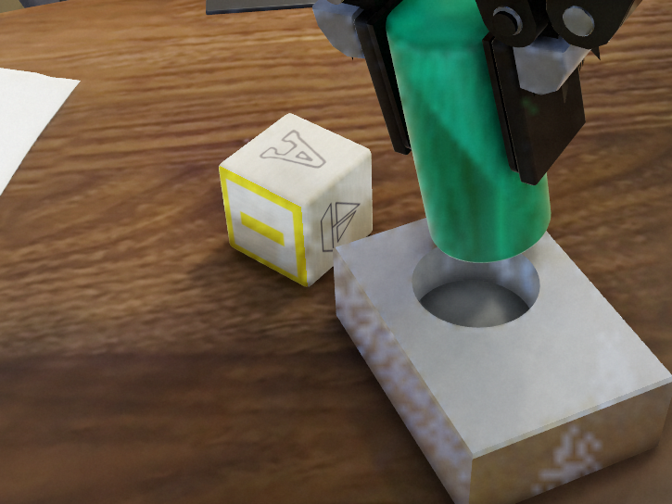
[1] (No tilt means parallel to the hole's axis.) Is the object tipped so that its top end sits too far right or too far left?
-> left
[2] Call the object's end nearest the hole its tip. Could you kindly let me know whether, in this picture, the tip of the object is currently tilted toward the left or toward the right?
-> The tip is tilted toward the right.
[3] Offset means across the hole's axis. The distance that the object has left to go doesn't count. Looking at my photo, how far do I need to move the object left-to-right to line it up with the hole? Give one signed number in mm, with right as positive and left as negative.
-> -2.3 mm
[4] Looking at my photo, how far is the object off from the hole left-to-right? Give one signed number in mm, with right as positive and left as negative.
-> +2.3 mm
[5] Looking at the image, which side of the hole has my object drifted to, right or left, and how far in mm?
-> Right, 2.3 mm
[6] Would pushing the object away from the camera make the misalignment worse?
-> Yes
